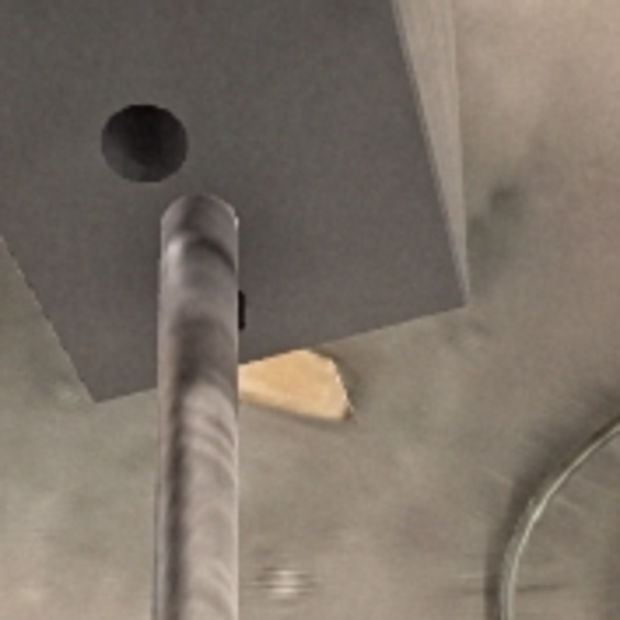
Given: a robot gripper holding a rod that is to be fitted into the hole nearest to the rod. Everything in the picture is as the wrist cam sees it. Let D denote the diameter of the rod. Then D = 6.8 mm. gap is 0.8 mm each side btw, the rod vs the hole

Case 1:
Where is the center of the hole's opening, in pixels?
(144, 144)

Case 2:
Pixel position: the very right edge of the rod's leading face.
(238, 228)

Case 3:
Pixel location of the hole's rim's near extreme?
(144, 103)

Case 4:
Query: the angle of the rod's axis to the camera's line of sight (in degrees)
41°

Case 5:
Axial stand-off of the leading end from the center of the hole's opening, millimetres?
15.2 mm

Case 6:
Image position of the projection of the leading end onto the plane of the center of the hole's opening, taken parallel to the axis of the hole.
(201, 98)

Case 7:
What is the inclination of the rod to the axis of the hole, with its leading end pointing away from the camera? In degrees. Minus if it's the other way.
1

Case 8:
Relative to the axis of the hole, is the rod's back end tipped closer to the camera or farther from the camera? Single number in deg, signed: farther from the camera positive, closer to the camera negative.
-1

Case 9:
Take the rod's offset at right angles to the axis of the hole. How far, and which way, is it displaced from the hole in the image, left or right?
5.2 mm right

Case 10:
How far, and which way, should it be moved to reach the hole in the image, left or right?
5.2 mm left

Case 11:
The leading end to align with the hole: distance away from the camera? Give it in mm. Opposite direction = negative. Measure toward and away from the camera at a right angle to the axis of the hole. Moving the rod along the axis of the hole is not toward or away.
4.8

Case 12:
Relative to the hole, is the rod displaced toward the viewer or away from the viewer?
Toward the viewer

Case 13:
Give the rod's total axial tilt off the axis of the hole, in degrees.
1°
